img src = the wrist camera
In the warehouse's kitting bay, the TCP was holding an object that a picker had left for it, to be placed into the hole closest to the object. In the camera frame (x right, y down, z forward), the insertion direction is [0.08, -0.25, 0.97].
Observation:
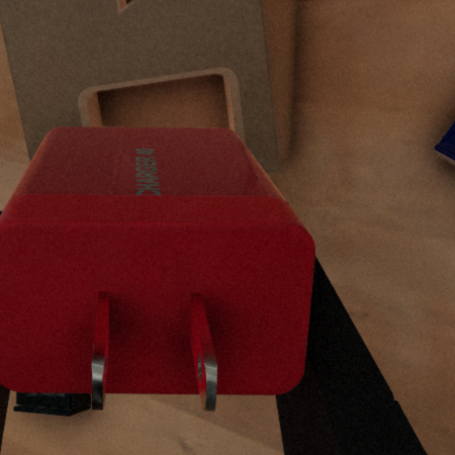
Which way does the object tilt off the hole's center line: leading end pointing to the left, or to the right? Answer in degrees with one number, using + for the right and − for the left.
-4
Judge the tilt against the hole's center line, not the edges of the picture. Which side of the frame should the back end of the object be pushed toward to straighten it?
Left
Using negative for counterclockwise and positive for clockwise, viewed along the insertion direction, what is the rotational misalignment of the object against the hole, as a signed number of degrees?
+10°
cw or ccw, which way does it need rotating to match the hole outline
ccw
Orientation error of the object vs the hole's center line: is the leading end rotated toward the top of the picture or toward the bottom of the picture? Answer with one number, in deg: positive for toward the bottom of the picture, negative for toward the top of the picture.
0
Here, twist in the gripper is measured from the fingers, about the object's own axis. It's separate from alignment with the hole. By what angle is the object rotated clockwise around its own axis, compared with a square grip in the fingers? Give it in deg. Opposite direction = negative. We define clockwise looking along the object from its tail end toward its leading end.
-1
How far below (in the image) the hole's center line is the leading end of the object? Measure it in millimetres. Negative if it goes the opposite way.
-0.2
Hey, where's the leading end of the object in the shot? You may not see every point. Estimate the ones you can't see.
[141, 182]
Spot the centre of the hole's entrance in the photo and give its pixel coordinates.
[161, 125]
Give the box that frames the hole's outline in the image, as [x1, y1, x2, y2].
[84, 71, 238, 175]
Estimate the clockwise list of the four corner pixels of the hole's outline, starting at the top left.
[84, 93], [227, 71], [238, 156], [99, 175]
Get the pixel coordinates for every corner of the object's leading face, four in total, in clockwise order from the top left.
[43, 125], [242, 126], [235, 237], [46, 235]
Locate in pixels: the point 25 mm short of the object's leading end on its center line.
[144, 225]
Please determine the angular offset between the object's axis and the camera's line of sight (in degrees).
19
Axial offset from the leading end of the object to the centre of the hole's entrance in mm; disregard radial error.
Hard to tell when looking along the axis: probably 45 to 65 mm. A side view would settle it.
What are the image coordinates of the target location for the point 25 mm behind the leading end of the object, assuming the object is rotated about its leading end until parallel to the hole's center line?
[134, 226]
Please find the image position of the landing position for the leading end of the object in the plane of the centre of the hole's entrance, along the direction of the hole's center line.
[150, 124]
